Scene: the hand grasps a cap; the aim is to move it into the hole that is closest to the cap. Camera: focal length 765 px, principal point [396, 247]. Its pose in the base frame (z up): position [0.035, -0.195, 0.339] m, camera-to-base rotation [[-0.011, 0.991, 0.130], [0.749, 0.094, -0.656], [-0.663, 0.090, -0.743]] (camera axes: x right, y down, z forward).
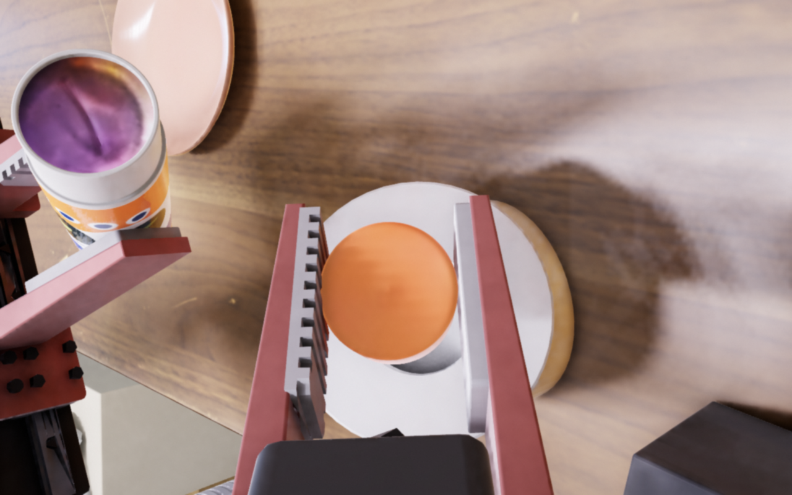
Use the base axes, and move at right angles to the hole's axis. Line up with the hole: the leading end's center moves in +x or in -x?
+x

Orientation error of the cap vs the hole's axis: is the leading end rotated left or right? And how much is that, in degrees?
Left, 1.6 degrees

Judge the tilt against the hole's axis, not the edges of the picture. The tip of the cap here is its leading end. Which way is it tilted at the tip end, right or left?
left

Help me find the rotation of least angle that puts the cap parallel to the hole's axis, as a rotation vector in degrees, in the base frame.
[1, 2, -1]

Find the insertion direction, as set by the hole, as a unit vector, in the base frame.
[0.26, -0.59, -0.77]

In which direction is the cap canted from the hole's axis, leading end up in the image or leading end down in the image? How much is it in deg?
Down, 2.2 degrees

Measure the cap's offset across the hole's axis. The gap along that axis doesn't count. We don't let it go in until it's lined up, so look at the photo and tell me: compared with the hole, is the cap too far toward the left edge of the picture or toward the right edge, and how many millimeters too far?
Toward the left edge, 4.5 mm

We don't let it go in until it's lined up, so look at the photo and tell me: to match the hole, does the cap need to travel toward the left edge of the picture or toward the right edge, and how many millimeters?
Toward the right edge, 4.5 mm

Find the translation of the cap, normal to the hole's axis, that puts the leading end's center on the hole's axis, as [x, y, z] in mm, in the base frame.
[1.0, 3.8, -2.5]

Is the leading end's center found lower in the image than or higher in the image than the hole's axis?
Higher

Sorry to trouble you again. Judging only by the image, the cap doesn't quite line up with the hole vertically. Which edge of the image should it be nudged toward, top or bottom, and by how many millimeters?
Bottom, 1.2 mm

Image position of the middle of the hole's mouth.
[418, 313]

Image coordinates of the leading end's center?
[393, 302]

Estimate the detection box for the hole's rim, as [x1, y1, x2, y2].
[357, 251, 480, 375]

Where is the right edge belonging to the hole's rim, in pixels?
[480, 312]

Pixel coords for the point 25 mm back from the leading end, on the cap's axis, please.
[388, 289]

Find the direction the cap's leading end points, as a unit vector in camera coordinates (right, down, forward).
[0.04, 0.17, 0.98]

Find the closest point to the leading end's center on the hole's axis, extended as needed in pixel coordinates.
[413, 307]

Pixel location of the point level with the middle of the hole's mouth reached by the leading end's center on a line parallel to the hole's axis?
[401, 308]

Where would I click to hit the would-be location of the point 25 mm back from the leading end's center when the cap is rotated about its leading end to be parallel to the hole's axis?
[384, 294]
